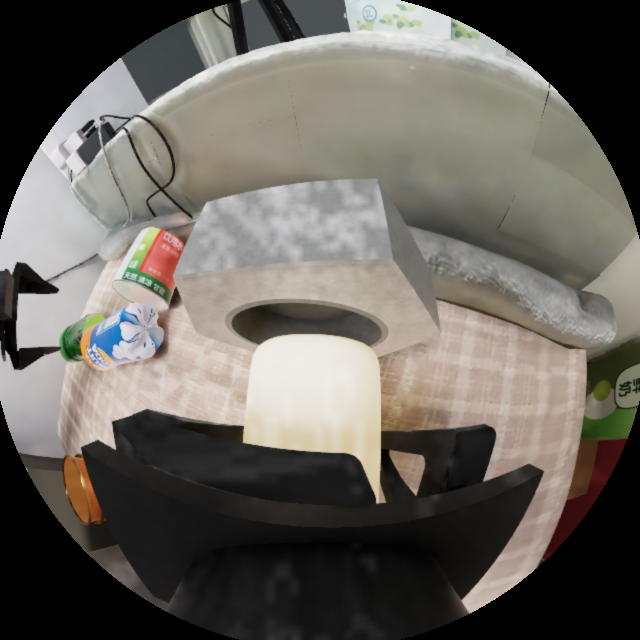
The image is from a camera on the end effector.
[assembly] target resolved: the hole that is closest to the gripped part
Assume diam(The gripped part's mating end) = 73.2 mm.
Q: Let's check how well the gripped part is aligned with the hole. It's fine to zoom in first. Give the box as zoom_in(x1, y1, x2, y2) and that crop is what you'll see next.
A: zoom_in(150, 220, 440, 510)
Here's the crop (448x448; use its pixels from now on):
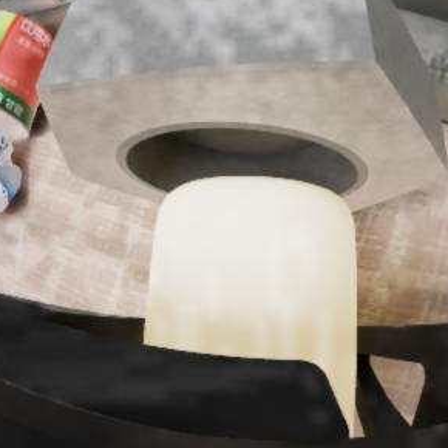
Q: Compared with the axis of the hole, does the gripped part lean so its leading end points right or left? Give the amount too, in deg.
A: 0°
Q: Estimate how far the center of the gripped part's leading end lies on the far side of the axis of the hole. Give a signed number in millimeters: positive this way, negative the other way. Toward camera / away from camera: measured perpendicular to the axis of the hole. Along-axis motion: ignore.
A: 15.3
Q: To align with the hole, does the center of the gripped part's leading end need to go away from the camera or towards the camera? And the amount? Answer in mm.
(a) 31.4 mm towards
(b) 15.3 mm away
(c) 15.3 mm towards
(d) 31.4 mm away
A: c
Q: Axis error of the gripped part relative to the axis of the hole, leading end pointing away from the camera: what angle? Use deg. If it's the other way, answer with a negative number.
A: 2
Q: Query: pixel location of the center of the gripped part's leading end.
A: (256, 203)
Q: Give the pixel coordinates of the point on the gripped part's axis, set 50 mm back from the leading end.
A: (250, 336)
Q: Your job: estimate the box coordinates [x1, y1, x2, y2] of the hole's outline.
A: [125, 128, 357, 206]
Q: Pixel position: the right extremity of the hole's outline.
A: (352, 186)
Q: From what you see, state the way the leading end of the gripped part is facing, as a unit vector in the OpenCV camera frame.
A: [0.04, -0.91, 0.41]
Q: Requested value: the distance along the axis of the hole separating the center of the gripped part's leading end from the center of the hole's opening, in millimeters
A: 4.3 mm
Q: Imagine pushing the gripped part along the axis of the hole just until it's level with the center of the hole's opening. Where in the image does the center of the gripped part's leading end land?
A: (257, 192)
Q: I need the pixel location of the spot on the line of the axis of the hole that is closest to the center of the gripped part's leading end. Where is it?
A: (240, 191)
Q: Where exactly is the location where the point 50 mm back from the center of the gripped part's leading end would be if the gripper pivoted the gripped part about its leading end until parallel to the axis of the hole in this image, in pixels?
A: (249, 336)
